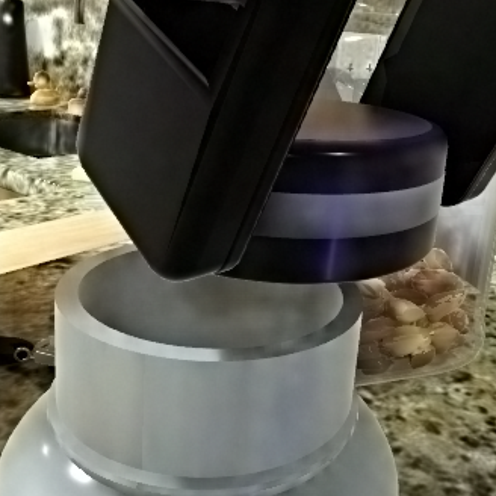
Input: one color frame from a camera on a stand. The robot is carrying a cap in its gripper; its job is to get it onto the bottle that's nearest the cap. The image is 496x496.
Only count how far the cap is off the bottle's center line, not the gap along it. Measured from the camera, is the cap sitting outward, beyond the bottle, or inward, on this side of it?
Outward
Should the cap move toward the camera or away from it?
toward
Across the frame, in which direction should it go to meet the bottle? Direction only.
left
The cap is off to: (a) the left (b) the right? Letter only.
b
